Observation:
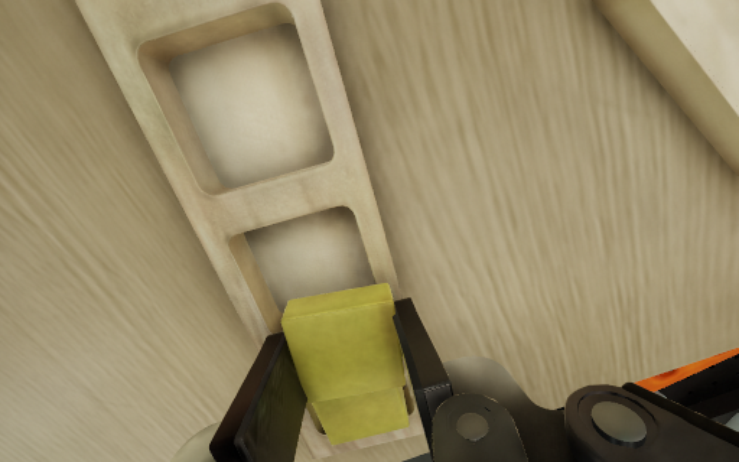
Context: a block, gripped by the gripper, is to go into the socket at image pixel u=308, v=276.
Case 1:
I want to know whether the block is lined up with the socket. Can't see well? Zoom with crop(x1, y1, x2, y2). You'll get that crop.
crop(140, 102, 500, 462)
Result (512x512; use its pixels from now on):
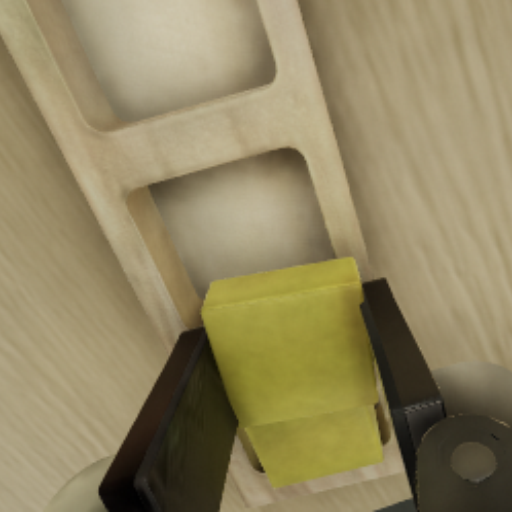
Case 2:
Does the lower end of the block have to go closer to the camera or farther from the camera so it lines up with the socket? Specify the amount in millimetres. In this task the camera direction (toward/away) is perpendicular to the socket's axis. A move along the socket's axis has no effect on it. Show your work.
Leading end at [295, 325], socket at [240, 247]
Gap along the axis ≈ 4.2 mm
Pushed straight in, it lands at [296, 314]
Its miss has a component of 58.5 px farther from the camera
Scale that way ≈ 3.75 px/mm
Offset = 58.5 / 3.75 = 15.6 mm
Answer: 15.6 mm closer
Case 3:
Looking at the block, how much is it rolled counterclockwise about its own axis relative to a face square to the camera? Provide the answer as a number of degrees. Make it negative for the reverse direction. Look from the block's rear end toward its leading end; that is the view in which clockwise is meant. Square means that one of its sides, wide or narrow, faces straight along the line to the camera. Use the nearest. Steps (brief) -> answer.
Across its leading end, its midline runs from [227, 338] to [363, 313]
Square to the camera, that would run from [225, 327] to [363, 324]
So it's rolled about 11° counterclockwise
Answer: 11
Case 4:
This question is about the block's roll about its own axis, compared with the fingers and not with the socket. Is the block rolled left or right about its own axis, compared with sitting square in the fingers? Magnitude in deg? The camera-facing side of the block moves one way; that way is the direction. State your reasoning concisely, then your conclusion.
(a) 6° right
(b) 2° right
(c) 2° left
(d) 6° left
Across its leading end, its midline runs from [227, 338] to [363, 313]
Square in the fingers, that would run from [229, 343] to [362, 308]
So it's rolled about 6° right
Answer: a
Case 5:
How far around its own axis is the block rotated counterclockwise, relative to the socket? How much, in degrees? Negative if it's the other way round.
-6
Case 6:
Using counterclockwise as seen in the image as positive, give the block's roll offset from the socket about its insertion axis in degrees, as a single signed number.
-6
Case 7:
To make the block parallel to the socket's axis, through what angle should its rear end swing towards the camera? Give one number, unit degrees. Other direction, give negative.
0
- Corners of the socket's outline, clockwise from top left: [119, 192], [301, 141], [347, 296], [188, 337]
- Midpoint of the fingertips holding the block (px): [297, 333]
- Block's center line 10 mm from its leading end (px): [295, 358]
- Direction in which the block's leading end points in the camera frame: [-0.07, -0.32, 0.94]
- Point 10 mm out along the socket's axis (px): [232, 271]
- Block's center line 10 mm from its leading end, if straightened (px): [294, 358]
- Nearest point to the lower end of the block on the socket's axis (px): [237, 257]
